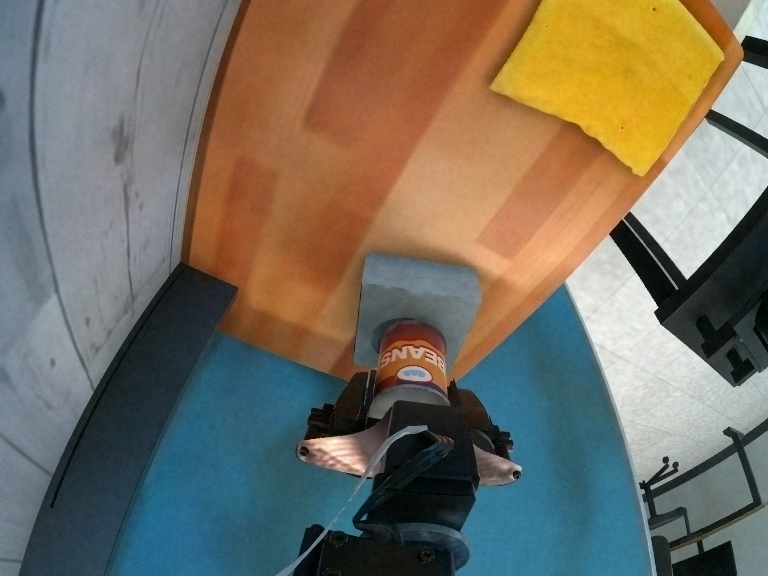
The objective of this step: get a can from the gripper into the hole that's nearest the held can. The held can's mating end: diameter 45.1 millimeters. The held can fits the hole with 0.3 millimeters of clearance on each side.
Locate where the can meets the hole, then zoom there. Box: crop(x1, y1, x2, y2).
crop(290, 290, 460, 460)
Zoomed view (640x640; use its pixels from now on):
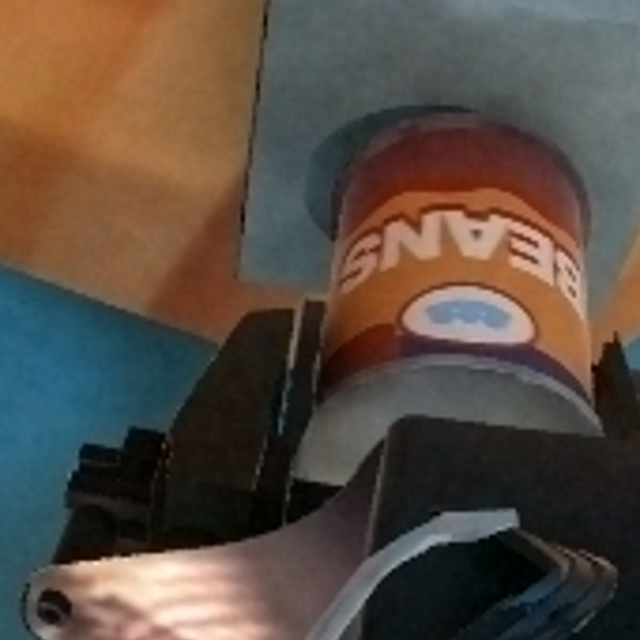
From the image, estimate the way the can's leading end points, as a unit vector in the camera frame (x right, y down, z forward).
[0.09, -0.50, 0.86]
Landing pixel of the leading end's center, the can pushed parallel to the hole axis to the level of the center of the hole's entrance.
(460, 196)
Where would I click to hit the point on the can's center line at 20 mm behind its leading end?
(457, 295)
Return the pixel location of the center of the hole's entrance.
(431, 195)
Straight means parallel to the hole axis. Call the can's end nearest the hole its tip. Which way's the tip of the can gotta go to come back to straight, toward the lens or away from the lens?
Toward
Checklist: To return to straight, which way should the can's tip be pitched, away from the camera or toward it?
The tip should be pitched 11° toward the camera.
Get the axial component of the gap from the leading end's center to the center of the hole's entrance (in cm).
0.49
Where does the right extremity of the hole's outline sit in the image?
(561, 198)
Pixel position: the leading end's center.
(460, 217)
